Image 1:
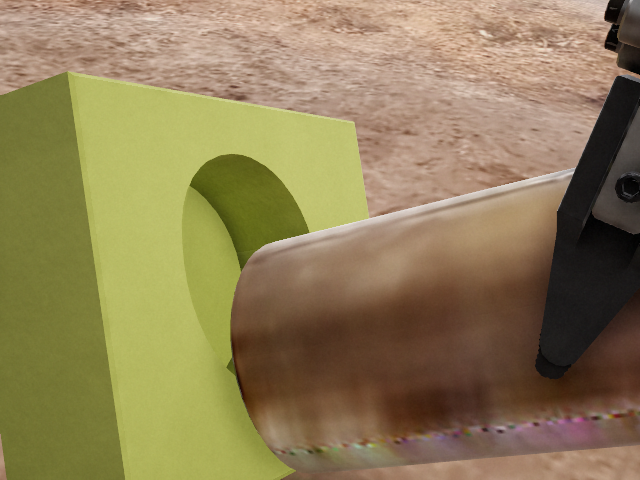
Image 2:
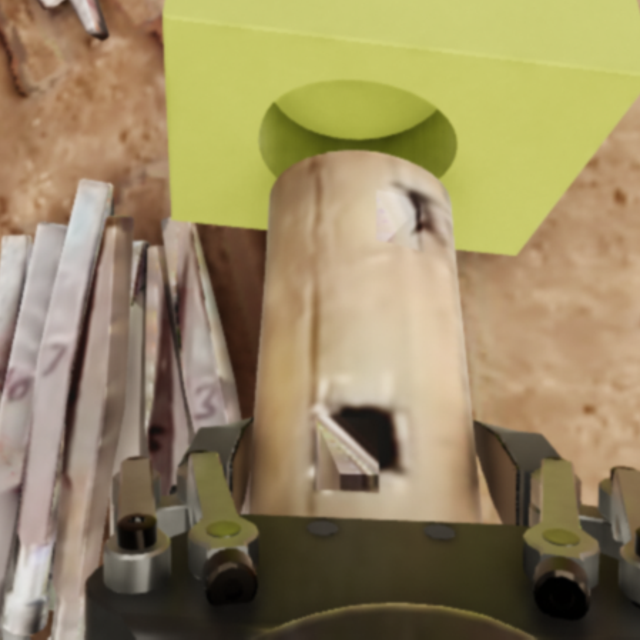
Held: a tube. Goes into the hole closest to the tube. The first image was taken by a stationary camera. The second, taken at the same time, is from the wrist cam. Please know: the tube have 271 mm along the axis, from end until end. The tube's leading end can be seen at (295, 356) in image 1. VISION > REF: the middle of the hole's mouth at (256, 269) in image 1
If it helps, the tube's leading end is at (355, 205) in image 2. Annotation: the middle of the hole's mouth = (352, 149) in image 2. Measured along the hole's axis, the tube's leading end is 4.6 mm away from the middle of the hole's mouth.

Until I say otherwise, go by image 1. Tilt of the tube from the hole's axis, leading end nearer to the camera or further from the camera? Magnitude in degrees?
0 degrees
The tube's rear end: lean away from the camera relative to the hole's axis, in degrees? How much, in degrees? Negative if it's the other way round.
0
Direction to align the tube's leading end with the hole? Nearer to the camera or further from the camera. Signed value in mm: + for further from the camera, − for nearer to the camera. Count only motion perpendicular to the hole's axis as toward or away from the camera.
-7.1
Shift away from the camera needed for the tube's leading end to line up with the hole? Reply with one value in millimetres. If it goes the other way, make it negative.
-7.1
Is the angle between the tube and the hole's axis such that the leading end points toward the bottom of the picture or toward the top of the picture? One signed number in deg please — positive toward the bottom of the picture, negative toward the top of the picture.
3
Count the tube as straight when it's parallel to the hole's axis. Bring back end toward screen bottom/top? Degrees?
Toward screen bottom, 3°
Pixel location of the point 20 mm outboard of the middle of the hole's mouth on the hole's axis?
(317, 259)
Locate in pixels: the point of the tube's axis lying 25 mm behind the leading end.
(373, 344)
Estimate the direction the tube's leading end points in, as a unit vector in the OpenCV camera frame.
[-0.85, 0.20, 0.49]
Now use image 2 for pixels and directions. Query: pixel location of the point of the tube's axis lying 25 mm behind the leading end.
(355, 267)
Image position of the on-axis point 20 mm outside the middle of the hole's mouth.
(351, 201)
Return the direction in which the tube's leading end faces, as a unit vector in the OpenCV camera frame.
[0.04, -0.83, 0.55]
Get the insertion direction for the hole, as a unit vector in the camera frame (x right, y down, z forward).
[0.05, -0.86, 0.51]
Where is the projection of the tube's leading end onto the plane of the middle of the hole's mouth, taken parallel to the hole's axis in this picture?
(355, 194)
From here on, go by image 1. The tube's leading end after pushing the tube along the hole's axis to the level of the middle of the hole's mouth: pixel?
(281, 357)
